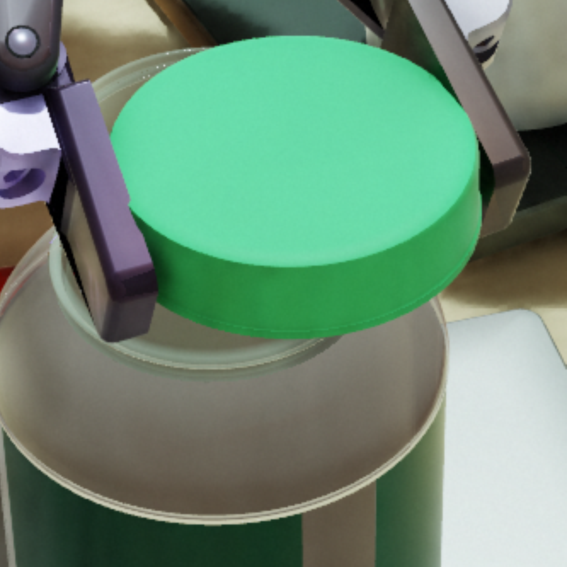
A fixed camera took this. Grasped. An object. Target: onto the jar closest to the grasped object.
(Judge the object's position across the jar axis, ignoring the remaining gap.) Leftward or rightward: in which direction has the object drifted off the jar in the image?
Rightward
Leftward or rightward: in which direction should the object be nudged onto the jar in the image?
Leftward
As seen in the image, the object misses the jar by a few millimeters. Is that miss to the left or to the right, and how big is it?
To the right, 13 mm
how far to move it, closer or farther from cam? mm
farther, 24 mm
